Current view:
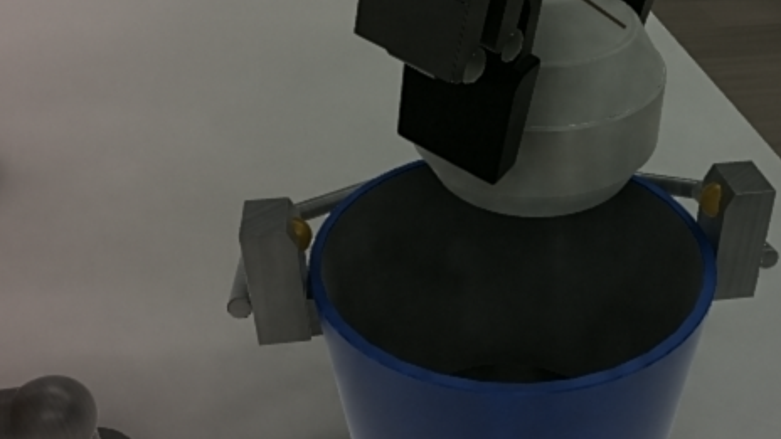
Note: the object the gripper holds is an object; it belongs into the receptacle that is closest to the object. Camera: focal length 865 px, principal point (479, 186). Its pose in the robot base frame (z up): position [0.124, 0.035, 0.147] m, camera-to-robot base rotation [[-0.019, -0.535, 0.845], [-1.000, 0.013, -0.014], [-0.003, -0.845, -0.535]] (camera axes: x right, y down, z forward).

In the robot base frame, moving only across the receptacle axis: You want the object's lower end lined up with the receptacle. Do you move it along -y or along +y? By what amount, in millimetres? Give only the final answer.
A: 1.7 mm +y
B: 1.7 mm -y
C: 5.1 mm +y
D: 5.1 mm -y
C
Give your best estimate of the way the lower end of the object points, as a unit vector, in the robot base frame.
[0.06, 0.00, -1.00]
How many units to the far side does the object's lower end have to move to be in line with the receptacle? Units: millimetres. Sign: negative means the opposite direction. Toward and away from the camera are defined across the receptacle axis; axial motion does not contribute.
-25.3
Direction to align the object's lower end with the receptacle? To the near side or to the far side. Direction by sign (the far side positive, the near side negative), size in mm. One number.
-25.3
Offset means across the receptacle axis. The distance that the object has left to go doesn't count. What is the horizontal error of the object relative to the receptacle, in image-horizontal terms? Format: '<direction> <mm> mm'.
right 3.2 mm
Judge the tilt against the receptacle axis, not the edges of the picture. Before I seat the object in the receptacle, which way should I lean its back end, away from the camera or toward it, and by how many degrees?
Away from the camera, by 3 degrees.
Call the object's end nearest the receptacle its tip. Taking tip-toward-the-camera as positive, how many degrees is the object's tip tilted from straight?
-3 degrees
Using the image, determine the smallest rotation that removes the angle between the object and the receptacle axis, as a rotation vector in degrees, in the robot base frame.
[0, 3, 0]
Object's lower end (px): (532, 160)
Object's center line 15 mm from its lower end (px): (534, 90)
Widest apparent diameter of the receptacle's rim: 385 px
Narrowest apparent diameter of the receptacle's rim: 231 px
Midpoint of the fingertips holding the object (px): (535, 65)
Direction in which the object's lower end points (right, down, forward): [0.00, 0.81, 0.58]
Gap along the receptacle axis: 1.4 mm
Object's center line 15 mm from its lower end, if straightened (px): (534, 88)
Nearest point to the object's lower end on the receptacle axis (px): (511, 239)
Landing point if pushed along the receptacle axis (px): (531, 167)
